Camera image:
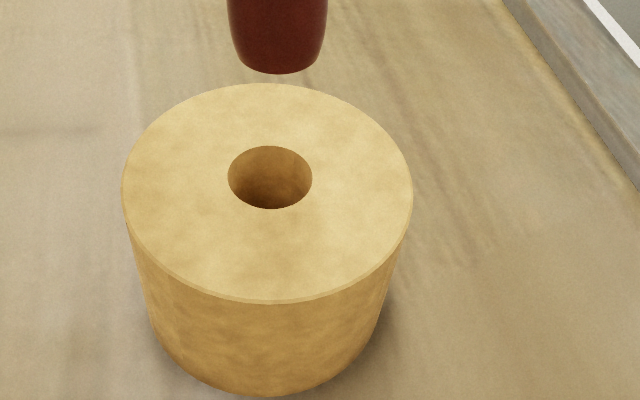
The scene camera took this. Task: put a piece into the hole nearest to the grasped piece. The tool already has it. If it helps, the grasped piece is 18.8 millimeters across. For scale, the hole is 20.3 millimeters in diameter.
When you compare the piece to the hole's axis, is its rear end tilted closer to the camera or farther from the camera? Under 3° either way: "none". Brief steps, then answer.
If it were straight, the piece would be seen about 53° from end-on
It's seen about 57° from end-on
Its rear end leans 57 - 53 = 4° farther from the camera, so its leading end points closer to the camera
=> farther
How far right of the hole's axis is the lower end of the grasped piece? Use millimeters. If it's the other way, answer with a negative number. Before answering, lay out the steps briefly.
Leading end at (278, 52), hole at (270, 176)
Gap along the axis ≈ 35.0 mm
Pushed straight in, it lands at (272, 171)
Its miss has a component of 2.2 px right
Scale that way ≈ 4.18 px/mm
Offset = 2.2 / 4.18 = 0.5 mm
=> 0.5
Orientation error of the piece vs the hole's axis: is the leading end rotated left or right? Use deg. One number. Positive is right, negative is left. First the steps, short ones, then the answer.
Leading end at (278, 52)
10 mm back along its center line: (277, 6)
If it were straight, that would be at (280, 8)
The difference has a component of 2.6 px left
At about 5.38 px/mm, that's 2.6 / 5.38 = 0.5 mm
Its rear end leans asin(0.5 / 10) = 3° that way, so its leading end points right
=> 3
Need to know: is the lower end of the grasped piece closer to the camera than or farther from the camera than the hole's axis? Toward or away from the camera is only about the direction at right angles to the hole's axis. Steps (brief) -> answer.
Leading end at (278, 52), hole at (270, 176)
Gap along the axis ≈ 35.0 mm
Pushed straight in, it lands at (272, 171)
Its miss has a component of 5.1 px farther from the camera
Scale that way ≈ 3.1 px/mm
Offset = 5.1 / 3.1 = 1.6 mm
=> farther
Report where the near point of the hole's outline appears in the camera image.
(268, 209)
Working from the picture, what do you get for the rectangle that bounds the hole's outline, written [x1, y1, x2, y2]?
[227, 145, 312, 208]
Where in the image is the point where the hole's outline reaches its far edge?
(271, 145)
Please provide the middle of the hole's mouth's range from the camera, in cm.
15.0 cm
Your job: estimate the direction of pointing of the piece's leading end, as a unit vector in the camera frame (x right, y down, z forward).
[-0.04, 0.70, 0.72]
